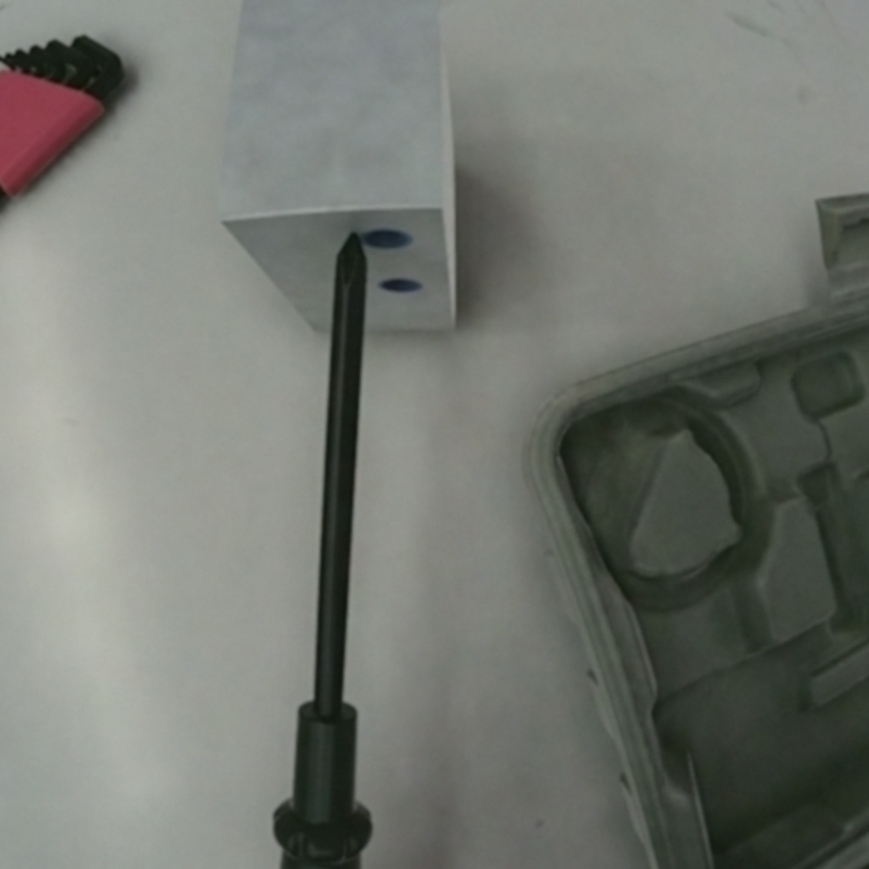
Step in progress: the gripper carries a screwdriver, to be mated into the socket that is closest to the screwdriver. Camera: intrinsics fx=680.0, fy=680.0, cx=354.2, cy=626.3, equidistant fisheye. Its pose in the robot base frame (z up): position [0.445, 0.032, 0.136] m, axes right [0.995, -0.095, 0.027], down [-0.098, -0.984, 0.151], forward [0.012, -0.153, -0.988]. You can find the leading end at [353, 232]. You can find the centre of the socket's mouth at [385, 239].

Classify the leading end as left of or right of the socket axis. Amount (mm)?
4.3 mm left
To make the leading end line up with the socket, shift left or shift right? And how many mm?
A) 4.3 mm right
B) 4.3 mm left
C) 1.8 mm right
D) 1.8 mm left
A
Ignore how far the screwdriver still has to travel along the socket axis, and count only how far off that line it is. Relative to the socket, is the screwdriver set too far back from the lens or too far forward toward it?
Too far forward toward the lens, 2.4 mm.
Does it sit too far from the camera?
No.
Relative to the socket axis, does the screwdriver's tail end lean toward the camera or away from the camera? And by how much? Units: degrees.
8 deg away
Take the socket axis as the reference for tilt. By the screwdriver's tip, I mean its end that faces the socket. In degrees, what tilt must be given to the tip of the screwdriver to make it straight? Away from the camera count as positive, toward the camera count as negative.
+8°
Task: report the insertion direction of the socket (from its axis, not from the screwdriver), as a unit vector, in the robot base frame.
[0.12, 0.99, 0.00]
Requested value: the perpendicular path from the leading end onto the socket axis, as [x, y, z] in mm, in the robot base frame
[4.3, -0.5, -2.2]
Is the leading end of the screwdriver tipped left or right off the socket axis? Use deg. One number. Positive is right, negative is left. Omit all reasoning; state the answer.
+2
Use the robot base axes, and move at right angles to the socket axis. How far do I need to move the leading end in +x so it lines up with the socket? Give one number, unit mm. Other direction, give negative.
+4.3
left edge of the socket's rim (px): [363, 238]
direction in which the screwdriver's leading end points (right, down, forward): [0.06, -0.96, -0.29]
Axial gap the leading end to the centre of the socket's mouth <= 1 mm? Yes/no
yes
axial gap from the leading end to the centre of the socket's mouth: 0.2 mm
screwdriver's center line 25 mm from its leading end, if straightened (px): [348, 412]
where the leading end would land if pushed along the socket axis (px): [353, 231]
